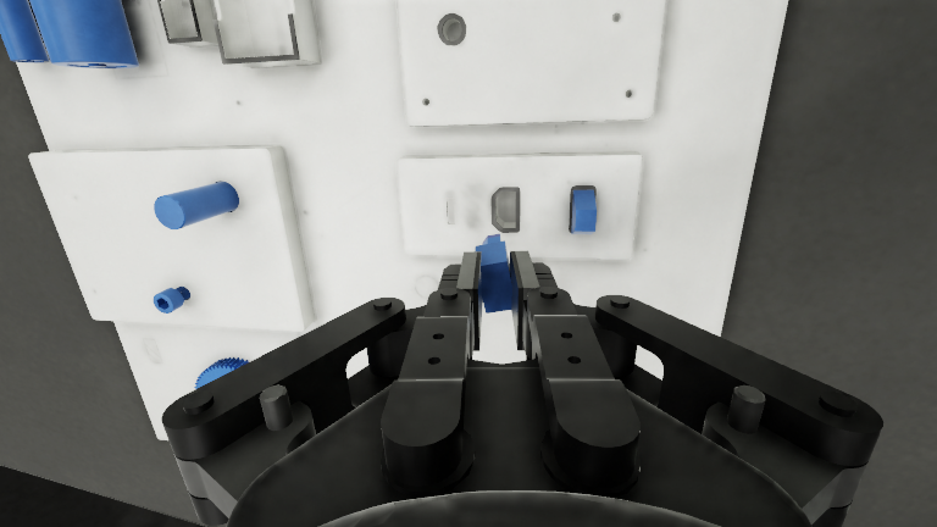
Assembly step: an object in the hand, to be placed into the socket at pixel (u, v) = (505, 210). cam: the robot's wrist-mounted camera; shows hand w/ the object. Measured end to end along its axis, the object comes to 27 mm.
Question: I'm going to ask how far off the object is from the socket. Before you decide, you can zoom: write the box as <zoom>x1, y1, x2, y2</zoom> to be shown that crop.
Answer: <zoom>430, 150, 580, 300</zoom>
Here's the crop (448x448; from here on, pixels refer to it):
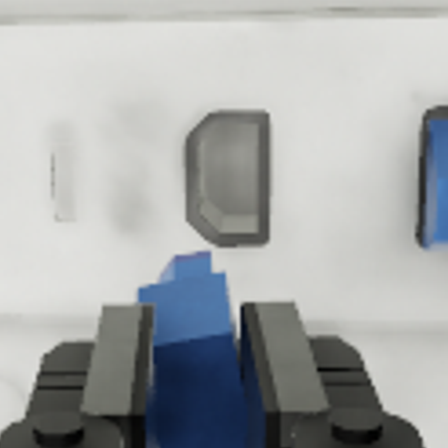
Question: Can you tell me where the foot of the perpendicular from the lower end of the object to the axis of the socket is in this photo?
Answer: (206, 238)
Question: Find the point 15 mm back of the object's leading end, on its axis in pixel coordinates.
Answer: (196, 362)
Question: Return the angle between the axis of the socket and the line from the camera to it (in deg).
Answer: 14°
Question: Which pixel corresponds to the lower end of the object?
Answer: (194, 309)
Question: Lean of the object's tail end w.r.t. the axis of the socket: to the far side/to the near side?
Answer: far side
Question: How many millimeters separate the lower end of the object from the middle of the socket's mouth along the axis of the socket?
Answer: Hard to tell from nearly end-on: probably 28 to 49 mm. A side view would help.
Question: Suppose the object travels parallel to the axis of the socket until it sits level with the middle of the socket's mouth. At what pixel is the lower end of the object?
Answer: (216, 240)
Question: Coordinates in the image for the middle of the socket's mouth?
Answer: (227, 179)
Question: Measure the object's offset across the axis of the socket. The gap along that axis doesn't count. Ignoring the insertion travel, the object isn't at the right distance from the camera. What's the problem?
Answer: It's too far from the camera.
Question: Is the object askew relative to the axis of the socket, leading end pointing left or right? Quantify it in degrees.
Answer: left, 10°
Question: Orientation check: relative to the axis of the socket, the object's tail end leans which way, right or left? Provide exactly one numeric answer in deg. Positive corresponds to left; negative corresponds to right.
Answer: -10
